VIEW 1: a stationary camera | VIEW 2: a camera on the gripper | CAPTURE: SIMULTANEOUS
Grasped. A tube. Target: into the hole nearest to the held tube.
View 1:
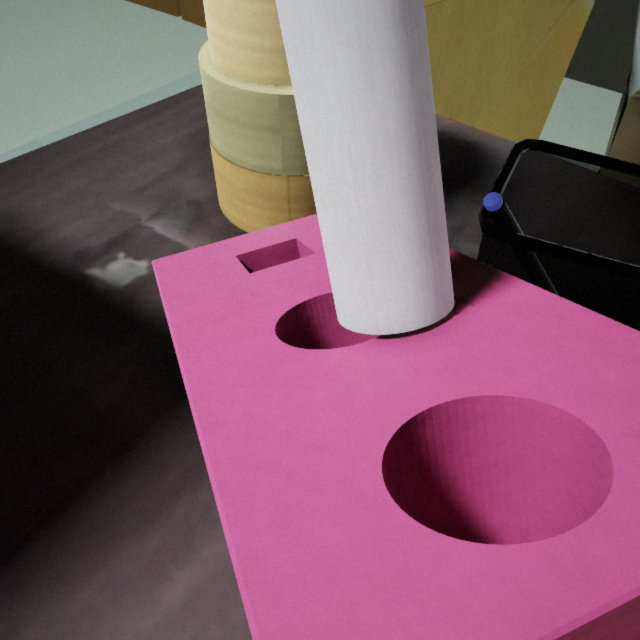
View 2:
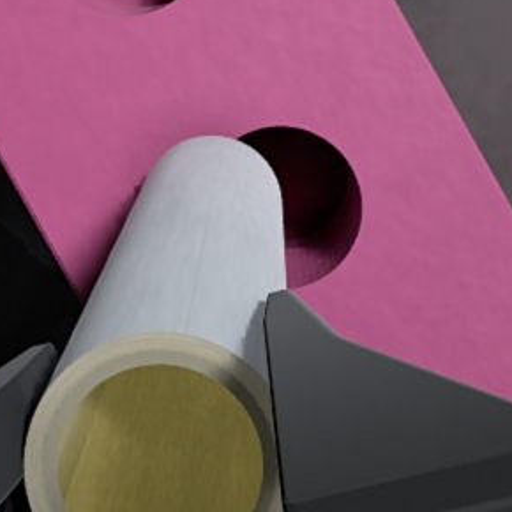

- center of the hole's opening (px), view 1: (339, 316)
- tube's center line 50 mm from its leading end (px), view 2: (195, 283)
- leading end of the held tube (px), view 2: (211, 205)

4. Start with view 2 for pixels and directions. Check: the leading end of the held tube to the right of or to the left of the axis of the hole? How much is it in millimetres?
left, 14.3 mm

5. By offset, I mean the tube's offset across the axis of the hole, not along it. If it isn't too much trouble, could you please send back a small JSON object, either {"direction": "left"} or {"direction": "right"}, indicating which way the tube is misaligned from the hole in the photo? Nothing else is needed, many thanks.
{"direction": "left"}
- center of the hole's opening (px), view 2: (280, 207)
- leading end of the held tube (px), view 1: (394, 307)
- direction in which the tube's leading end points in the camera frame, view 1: [0.19, 0.90, 0.40]

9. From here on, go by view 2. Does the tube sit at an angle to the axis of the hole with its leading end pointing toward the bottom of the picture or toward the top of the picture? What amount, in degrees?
up, 1°
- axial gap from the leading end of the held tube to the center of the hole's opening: 1.2 mm
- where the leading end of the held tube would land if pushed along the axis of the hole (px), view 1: (395, 311)
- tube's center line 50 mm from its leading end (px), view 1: (363, 95)

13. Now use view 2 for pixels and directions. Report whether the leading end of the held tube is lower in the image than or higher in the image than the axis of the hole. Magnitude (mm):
higher, 0.7 mm

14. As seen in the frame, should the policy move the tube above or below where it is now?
Below
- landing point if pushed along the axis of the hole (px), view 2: (211, 204)

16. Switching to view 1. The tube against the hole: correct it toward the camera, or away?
away

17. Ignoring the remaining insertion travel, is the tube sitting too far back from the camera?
No.

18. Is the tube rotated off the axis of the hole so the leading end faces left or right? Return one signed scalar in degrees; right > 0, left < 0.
0
